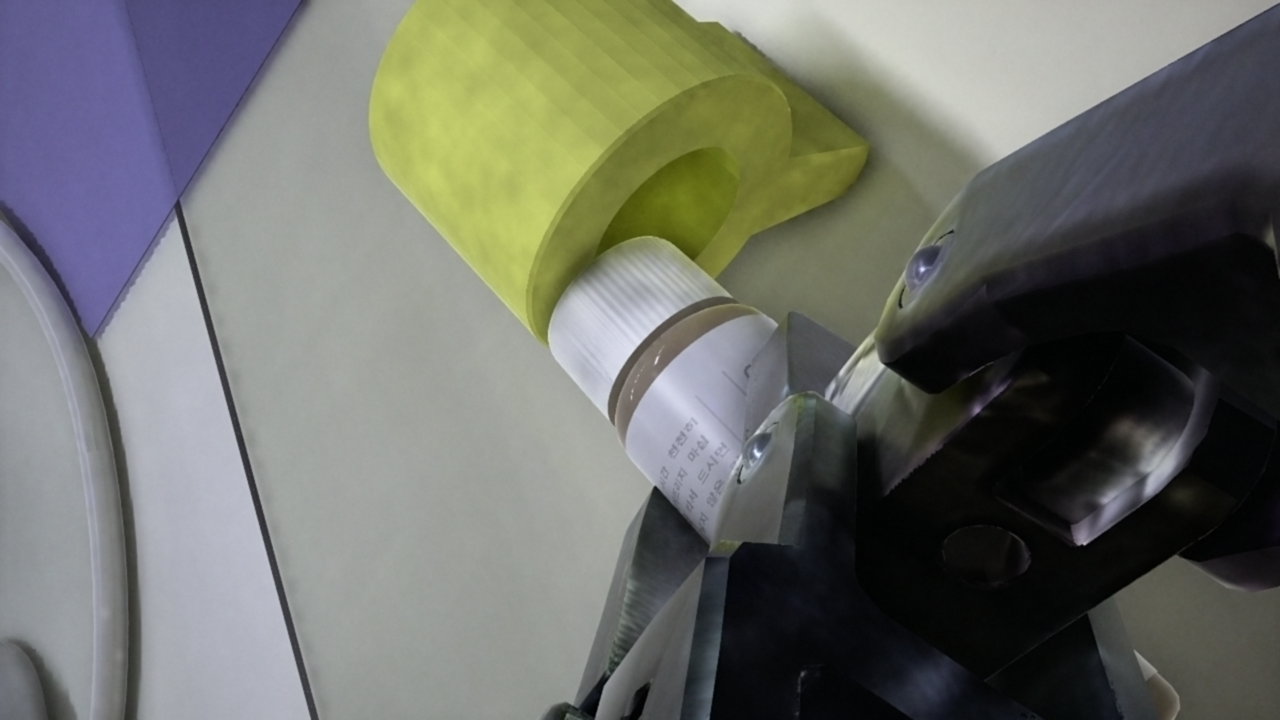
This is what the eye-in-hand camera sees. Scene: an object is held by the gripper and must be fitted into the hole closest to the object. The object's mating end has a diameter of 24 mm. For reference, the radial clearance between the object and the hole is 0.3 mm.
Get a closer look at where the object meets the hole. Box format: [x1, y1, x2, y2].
[380, 20, 830, 470]
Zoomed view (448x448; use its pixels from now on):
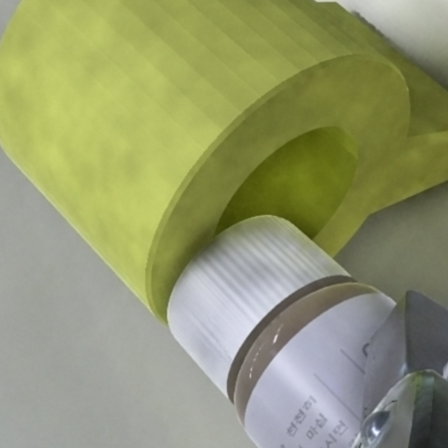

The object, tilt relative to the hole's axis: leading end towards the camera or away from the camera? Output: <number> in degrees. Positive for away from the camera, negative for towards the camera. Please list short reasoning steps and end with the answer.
If it were straight, the object would be seen about 63° from end-on
It's seen about 58° from end-on
Its rear end leans 63 - 58 = 5° towards the camera, so its leading end points away from the camera
Final answer: +5

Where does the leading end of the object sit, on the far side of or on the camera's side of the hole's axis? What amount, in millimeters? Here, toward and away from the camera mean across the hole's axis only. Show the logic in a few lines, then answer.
Leading end at (231, 278), hole at (286, 205)
Gap along the axis ≈ 1.7 mm
Pushed straight in, it lands at (223, 270)
Its miss has a component of 0.6 px towards the camera
Scale that way ≈ 3.65 px/mm
Offset = 0.6 / 3.65 = 0.2 mm
Final answer: Camera's side, 0.2 mm

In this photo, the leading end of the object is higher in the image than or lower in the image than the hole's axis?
Lower

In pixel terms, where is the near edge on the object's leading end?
(196, 248)

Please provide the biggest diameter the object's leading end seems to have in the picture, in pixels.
163 px

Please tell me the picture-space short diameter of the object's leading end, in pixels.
86 px

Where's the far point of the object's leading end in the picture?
(262, 305)

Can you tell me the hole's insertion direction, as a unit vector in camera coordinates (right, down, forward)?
[-0.63, -0.66, 0.41]

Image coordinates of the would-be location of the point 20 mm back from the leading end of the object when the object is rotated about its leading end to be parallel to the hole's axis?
(334, 383)
